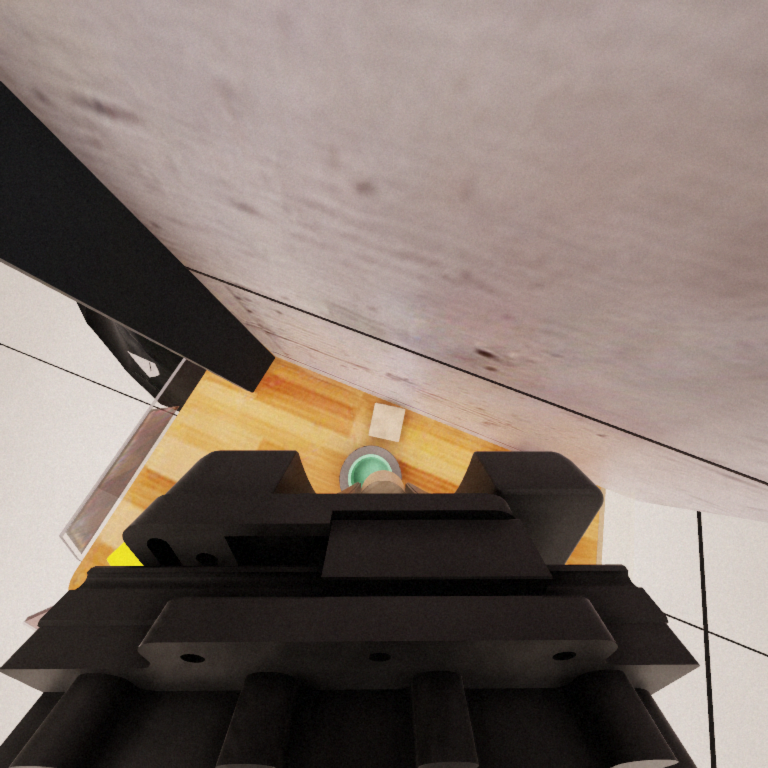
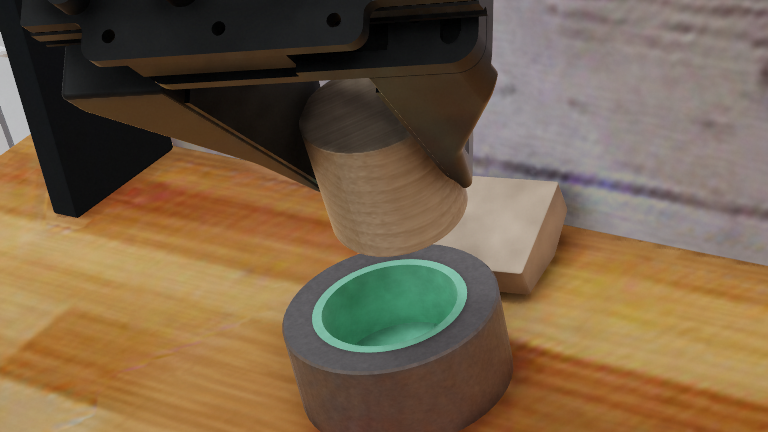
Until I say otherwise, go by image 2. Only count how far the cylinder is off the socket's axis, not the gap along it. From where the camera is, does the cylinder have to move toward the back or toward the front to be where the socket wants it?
back
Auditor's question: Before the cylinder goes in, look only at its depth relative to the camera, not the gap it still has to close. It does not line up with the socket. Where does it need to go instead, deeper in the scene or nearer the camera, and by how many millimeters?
Deeper in the scene, 11.1 mm
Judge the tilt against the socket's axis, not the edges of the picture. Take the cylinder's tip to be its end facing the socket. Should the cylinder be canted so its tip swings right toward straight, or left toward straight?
Left
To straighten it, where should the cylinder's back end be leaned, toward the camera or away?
It should be leaned away from the camera.
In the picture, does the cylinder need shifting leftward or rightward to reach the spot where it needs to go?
It needs shifting leftward.
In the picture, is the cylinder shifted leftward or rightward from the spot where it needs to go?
It's shifted rightward.
